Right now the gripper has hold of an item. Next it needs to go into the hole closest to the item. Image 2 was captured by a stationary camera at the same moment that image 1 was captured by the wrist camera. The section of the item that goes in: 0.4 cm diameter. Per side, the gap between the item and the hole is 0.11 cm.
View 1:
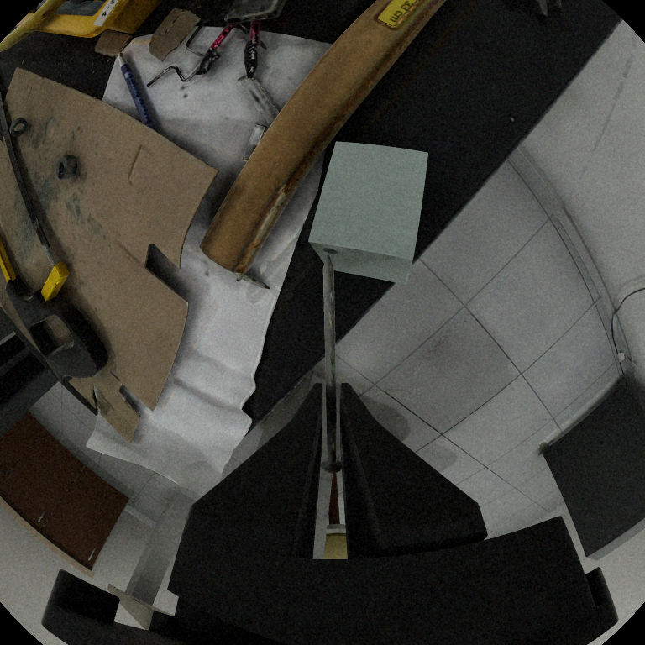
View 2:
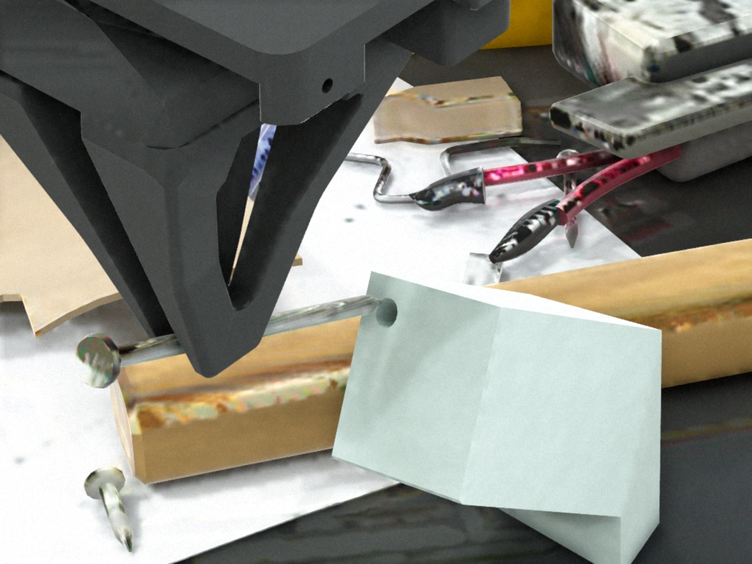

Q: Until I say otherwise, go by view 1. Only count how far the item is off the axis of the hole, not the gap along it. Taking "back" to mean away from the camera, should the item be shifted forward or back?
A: back

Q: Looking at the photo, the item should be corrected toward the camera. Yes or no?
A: No

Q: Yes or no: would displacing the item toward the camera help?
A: No

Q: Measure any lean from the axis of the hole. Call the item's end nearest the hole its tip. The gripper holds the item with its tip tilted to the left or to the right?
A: The tip is tilted to the left.

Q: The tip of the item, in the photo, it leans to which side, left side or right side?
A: left

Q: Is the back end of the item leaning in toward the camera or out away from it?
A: away

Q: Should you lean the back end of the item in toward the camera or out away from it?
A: toward
